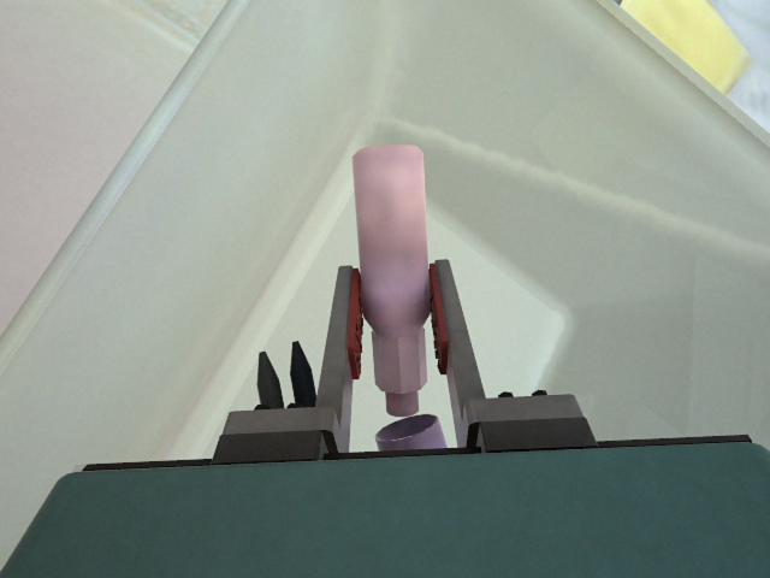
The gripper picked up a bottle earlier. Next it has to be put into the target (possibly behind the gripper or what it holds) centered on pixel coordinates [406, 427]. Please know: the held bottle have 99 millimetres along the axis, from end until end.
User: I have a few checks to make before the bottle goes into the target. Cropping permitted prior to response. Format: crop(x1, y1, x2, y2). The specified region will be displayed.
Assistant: crop(310, 270, 500, 460)
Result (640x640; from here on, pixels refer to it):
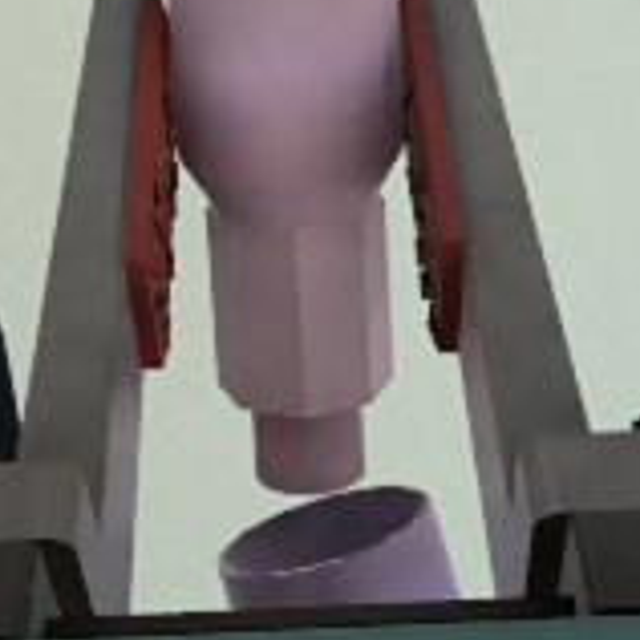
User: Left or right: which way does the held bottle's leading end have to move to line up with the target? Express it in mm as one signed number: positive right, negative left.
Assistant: -0.5
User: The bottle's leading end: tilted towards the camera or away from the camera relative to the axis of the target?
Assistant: away
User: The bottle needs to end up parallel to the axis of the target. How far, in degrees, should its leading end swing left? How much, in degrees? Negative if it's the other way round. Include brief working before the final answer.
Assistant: Leading end at [310, 469]
50 mm back along its center line: [285, 52]
If it were straight, that would be at [188, 64]
The difference has a component of 92.6 px right
At about 8.64 px/mm, that's 92.6 / 8.64 = 10.7 mm
Its rear end leans asin(10.7 / 50) = 12° that way, so its leading end points left
Answer: -12
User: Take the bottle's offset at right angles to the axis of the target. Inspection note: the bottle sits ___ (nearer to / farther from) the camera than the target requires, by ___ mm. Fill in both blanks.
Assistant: Farther from, 5.0 mm
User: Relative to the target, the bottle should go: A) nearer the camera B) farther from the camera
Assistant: A
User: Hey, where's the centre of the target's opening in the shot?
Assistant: [323, 529]
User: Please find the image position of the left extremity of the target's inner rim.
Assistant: [227, 559]
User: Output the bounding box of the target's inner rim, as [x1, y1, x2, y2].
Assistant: [229, 489, 420, 573]
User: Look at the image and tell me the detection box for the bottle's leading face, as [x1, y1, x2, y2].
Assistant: [255, 445, 365, 496]
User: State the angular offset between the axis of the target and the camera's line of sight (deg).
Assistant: 74°
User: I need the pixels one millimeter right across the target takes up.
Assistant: 8.8
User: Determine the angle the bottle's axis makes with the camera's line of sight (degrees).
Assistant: 64°
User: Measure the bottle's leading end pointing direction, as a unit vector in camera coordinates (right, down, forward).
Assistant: [0.06, 0.98, 0.17]
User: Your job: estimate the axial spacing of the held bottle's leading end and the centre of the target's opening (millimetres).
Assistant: 5.6 mm
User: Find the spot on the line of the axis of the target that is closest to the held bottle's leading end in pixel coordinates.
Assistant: [309, 481]
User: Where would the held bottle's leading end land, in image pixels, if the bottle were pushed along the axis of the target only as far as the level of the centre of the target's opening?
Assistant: [324, 515]
